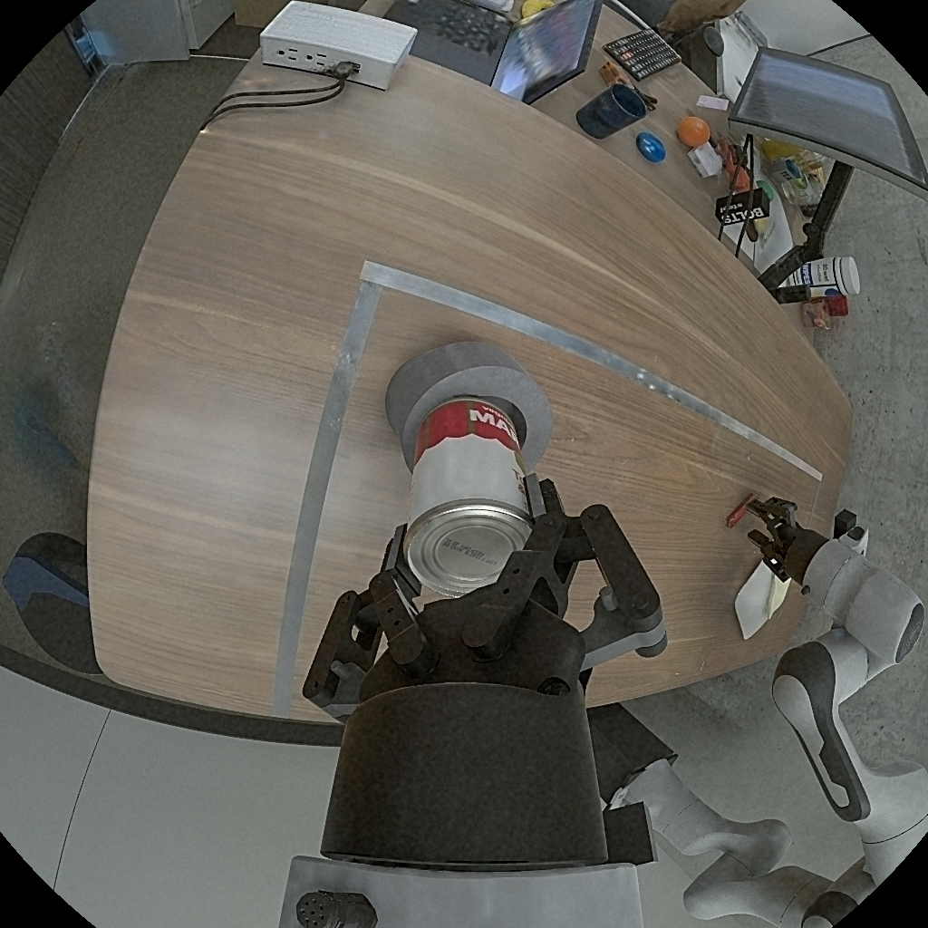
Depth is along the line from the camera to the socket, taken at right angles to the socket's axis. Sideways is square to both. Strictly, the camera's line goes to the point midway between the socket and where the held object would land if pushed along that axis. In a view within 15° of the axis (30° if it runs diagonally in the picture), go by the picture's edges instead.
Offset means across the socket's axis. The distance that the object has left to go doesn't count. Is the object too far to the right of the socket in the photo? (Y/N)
N
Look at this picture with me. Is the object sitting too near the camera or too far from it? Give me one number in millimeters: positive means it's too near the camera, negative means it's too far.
+9.4 mm
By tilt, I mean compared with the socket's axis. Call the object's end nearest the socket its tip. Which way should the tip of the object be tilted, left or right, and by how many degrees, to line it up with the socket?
Left, 11 degrees
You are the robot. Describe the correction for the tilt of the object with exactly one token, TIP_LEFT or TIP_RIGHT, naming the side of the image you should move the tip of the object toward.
TIP_LEFT
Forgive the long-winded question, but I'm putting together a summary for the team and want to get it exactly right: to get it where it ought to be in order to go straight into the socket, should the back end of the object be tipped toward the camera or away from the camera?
Away
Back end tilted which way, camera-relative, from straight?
Toward the camera.
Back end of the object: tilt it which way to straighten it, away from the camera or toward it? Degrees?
Away from the camera, 6°
